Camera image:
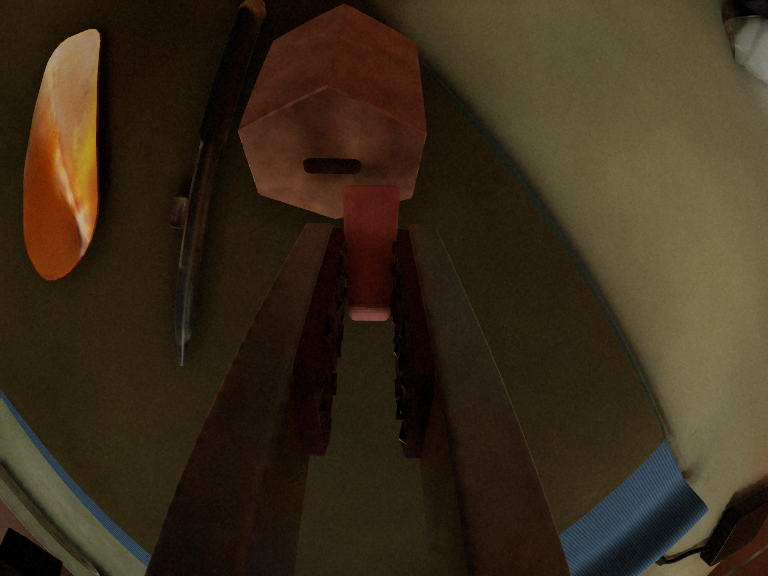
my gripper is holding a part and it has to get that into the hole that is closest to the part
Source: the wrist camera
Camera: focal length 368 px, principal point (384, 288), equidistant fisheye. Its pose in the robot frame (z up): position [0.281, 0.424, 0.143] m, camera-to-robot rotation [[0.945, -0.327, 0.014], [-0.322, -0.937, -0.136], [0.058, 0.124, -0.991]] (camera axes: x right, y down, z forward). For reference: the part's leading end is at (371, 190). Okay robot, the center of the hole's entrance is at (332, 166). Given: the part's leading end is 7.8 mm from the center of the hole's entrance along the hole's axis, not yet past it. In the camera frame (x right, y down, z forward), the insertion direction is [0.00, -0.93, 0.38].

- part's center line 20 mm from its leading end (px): (370, 256)
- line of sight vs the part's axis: 44°
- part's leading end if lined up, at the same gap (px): (329, 190)
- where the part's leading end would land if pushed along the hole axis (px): (372, 166)

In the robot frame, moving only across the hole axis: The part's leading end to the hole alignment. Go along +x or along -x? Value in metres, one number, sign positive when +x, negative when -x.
-0.0096

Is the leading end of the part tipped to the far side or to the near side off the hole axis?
far side

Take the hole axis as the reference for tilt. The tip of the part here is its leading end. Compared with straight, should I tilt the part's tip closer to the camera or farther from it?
Closer to the camera.

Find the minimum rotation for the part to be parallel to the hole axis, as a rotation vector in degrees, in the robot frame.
[8, -3, 0]

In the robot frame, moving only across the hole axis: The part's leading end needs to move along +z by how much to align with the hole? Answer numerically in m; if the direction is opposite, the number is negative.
-0.0005

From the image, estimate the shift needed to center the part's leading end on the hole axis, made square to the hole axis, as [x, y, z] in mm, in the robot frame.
[-9.6, 3.4, -0.5]

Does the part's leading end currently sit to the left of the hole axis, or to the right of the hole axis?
right

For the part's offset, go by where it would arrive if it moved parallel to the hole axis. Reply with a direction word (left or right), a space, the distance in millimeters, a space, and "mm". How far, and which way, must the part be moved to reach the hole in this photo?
left 10.1 mm

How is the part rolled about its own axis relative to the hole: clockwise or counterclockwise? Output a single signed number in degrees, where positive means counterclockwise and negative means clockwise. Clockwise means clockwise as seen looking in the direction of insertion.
2

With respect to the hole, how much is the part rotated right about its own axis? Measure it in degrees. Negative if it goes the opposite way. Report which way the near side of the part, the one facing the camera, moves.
-2

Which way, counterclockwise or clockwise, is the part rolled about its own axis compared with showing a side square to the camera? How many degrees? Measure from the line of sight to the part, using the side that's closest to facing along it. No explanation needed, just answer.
counterclockwise, 1°
